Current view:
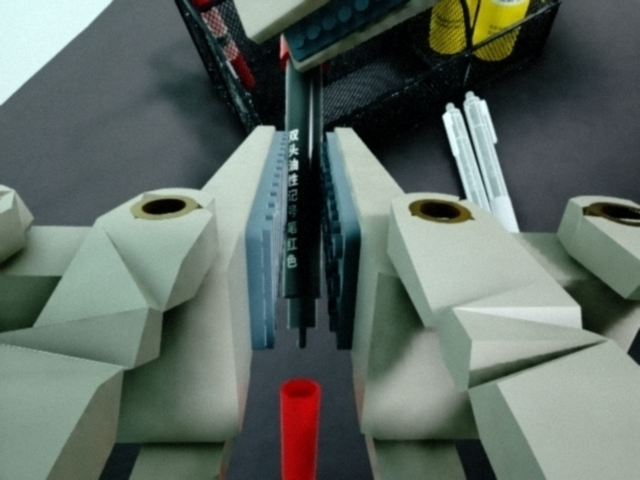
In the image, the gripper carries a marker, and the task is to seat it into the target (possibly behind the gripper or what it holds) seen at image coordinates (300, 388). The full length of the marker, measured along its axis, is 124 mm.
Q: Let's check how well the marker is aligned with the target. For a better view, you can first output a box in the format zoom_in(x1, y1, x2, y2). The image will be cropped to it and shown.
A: zoom_in(170, 180, 470, 480)
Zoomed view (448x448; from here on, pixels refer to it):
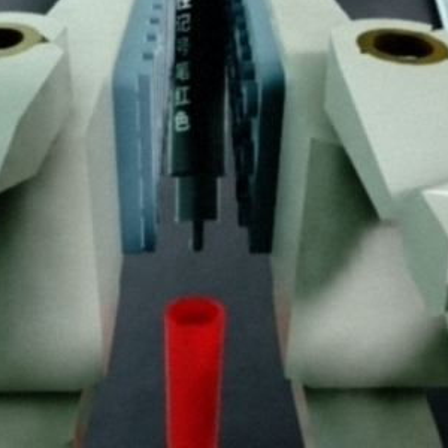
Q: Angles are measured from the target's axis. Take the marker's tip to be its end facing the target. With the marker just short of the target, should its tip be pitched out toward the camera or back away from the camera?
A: Back away from the camera
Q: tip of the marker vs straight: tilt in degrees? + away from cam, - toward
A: -25°
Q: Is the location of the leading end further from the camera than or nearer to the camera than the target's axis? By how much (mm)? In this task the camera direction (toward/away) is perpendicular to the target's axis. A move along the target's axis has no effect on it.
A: 6 mm nearer
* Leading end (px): (197, 252)
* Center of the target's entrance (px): (194, 311)
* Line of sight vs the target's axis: 61 degrees
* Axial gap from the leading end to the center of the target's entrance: 13 mm
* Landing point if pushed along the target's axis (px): (195, 331)
